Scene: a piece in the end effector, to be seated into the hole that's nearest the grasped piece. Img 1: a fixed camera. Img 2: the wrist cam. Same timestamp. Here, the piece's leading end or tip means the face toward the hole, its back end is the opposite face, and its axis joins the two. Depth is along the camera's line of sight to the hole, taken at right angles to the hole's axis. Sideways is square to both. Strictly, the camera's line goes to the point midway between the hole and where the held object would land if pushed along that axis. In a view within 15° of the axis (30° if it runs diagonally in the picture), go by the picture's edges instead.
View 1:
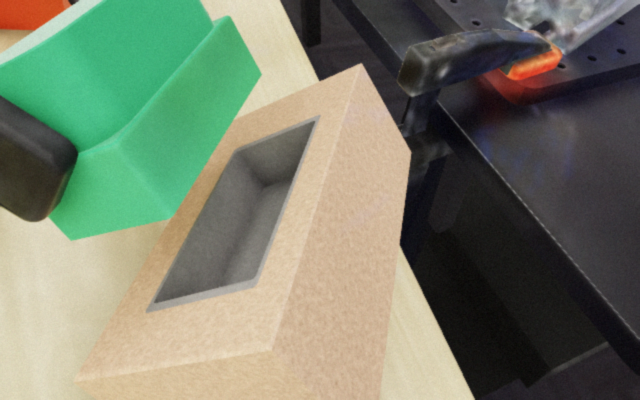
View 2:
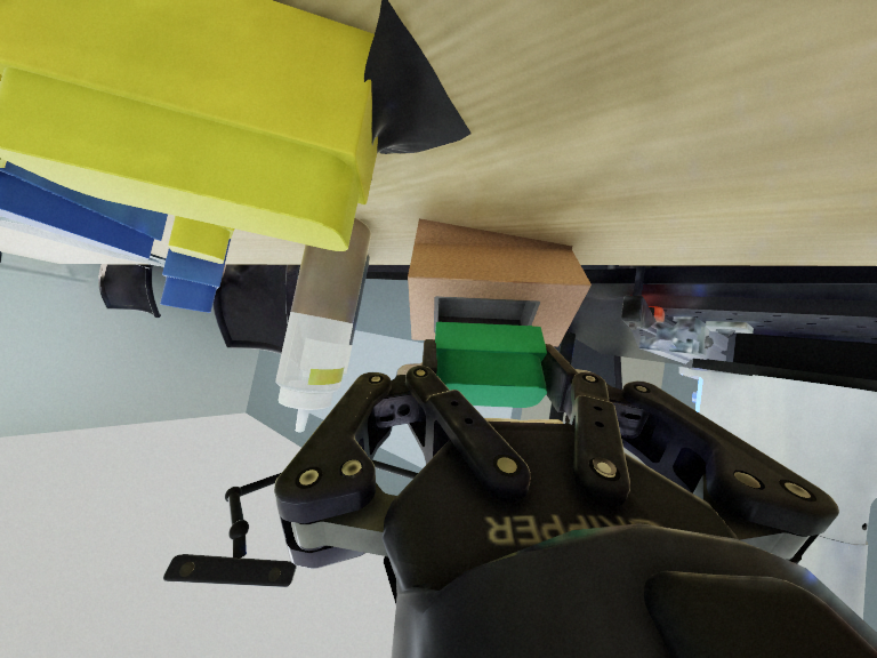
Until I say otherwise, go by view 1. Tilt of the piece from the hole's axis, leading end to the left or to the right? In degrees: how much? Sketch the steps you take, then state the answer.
Leading end at (177, 147)
30 mm back along its center line: (104, 44)
If it were straight, that would be at (94, 49)
The difference has a component of 10.9 px to the right
At about 4.37 px/mm, that's 10.9 / 4.37 = 2.5 mm
Its back end leans asin(2.5 / 30) = 5° that way, so its leading end points to the left
Answer: left, 5°
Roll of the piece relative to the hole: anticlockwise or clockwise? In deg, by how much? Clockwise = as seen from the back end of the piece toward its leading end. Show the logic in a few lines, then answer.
Across its leading end, its midline runs from (133, 160) to (225, 132)
Matched to the hole, that would run from (133, 160) to (225, 132)
So it's rolled about 0°
Answer: 0°
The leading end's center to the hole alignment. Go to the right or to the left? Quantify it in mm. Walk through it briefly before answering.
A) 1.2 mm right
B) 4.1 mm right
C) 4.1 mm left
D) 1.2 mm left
Leading end at (177, 147), hole at (243, 202)
Gap along the axis ≈ 23.5 mm
Pushed straight in, it lands at (230, 209)
Its miss has a component of 14.6 px to the left
Scale that way ≈ 3.57 px/mm
Offset = 14.6 / 3.57 = 4.1 mm
Answer: B
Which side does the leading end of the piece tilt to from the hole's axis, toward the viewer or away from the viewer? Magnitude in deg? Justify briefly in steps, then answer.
If it were straight, the piece would be seen about 74° from end-on
It's seen about 71° from end-on
Its back end leans 74 - 71 = 3° toward the viewer, so its leading end points away from the viewer
Answer: away, 3°
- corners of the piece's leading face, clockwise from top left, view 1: (180, 101), (263, 72), (171, 218), (68, 241)
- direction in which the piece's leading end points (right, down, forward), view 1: [0.41, 0.74, 0.53]
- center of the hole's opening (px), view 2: (483, 318)
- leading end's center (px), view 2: (484, 339)
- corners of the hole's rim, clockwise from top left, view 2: (438, 297), (536, 302), (523, 335), (437, 331)
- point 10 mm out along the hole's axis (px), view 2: (484, 328)
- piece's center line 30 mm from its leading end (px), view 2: (488, 382)
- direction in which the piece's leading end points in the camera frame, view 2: [0.03, -0.79, 0.61]
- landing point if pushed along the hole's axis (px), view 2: (481, 313)
